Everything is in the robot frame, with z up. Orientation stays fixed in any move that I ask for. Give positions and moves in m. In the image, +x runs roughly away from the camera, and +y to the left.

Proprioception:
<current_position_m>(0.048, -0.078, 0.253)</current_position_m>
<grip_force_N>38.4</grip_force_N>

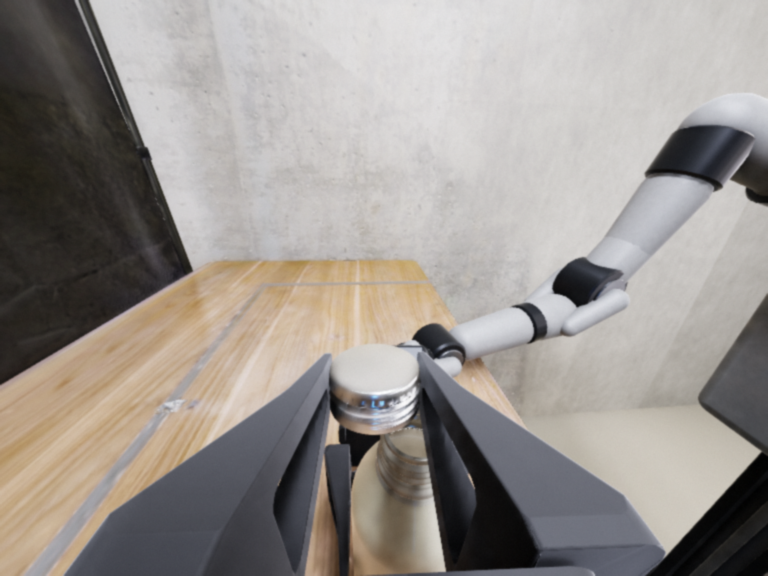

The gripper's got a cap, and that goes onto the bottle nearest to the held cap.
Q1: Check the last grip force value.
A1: 38.4 N

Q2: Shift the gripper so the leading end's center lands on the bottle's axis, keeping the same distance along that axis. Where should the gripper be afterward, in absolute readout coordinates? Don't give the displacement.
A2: (0.052, -0.098, 0.253)
